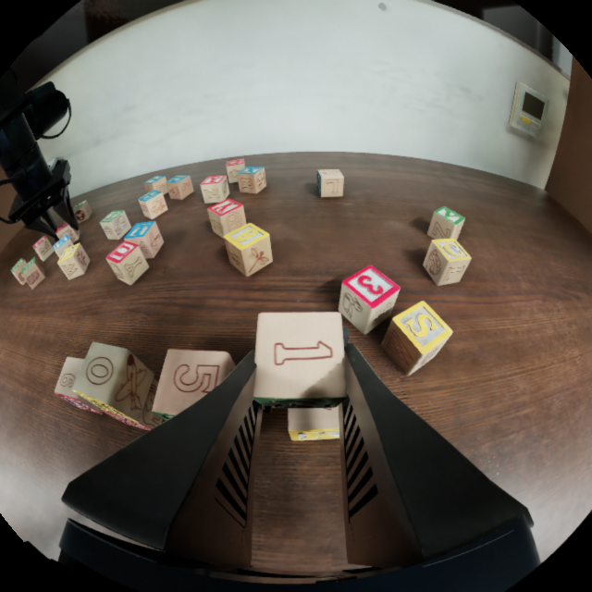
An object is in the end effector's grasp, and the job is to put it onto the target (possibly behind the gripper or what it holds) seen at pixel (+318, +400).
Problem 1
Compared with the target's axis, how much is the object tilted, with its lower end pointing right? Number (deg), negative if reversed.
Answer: -1

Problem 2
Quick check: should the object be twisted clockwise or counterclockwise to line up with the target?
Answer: counterclockwise

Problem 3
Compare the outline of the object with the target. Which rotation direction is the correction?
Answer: Counterclockwise

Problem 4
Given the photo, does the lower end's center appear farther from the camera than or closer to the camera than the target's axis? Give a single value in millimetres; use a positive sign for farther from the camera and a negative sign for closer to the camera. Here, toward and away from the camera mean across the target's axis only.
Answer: +6

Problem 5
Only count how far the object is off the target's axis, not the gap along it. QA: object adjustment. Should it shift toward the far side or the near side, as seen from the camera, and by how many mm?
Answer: Near side, 6 mm

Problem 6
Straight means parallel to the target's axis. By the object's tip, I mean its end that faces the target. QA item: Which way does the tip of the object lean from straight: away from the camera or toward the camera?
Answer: The tip leans 11° away from the camera.

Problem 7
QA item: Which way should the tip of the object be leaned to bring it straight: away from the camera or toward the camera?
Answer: The tip should be leaned 11° toward the camera.

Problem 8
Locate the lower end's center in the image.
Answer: (300, 374)

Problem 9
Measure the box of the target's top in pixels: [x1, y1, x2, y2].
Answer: [287, 371, 352, 431]

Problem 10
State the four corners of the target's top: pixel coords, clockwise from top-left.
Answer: (287, 374), (345, 371), (352, 427), (288, 431)

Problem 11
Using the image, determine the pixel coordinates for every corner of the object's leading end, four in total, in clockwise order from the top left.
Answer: (268, 341), (332, 341), (335, 407), (265, 407)

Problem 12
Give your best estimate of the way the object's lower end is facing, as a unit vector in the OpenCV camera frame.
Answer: [0.03, 0.52, 0.86]

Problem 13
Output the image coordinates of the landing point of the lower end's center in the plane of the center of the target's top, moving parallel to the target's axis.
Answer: (301, 389)

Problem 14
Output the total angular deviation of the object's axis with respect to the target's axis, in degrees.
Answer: 11 degrees
